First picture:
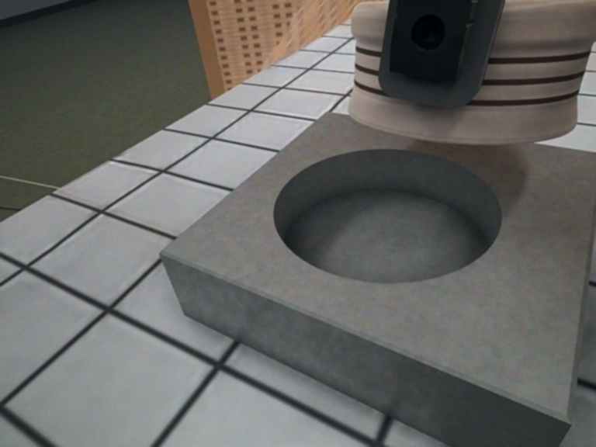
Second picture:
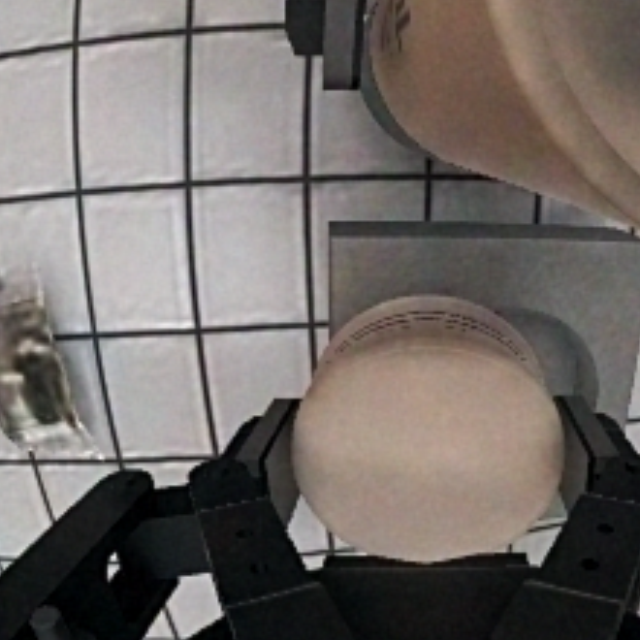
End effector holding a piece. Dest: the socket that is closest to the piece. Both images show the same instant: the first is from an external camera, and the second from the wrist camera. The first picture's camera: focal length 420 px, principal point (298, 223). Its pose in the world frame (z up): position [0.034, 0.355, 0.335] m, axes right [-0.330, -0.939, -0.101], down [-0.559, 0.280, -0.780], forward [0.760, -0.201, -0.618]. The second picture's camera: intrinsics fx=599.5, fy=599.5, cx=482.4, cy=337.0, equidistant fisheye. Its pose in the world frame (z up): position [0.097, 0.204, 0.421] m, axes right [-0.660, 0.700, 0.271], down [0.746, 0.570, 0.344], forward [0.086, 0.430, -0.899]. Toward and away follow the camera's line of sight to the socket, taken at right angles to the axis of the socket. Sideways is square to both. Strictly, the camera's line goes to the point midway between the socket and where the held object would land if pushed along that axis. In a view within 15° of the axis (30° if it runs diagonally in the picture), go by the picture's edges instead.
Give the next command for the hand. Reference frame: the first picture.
Tilt the piece's tail end 2° left and 11° towards the camera, pivoting on its leading end. Shift the piece 18.7 mm left and 24.3 mm towards the camera. Then guide it straight in.
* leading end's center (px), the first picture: (453, 113)
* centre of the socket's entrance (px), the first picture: (382, 202)
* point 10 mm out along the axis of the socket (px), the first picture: (382, 174)
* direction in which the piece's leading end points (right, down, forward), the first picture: [0.02, 0.88, 0.47]
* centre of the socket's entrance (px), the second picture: (504, 407)
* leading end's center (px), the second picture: (428, 407)
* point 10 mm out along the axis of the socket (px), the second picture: (514, 422)
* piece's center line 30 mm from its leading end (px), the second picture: (427, 468)
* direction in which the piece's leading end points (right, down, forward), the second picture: [-0.08, -0.36, 0.93]
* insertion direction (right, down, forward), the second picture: [-0.27, -0.34, 0.90]
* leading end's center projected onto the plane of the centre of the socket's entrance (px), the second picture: (416, 380)
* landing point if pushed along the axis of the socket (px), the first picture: (446, 164)
